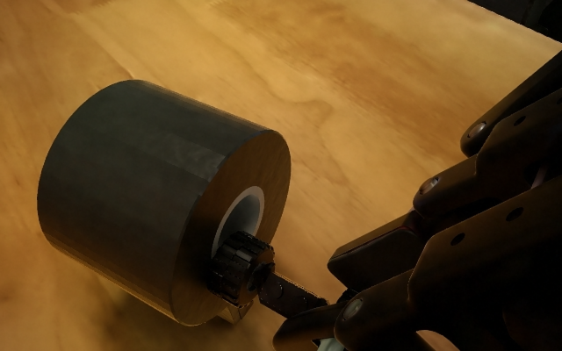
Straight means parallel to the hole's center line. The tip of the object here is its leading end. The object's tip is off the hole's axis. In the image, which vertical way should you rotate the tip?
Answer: Down

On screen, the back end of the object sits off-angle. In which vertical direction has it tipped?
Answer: Down

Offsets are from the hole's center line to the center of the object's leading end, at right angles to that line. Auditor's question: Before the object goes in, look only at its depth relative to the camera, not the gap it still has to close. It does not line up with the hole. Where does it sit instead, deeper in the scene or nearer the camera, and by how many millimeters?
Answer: Nearer the camera, 2 mm

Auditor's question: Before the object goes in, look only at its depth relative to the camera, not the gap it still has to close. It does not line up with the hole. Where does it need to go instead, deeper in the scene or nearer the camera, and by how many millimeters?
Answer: Deeper in the scene, 2 mm

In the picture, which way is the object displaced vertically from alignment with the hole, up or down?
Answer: Down

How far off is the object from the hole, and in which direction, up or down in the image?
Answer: 10 mm down

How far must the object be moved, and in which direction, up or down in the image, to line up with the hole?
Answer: 10 mm up
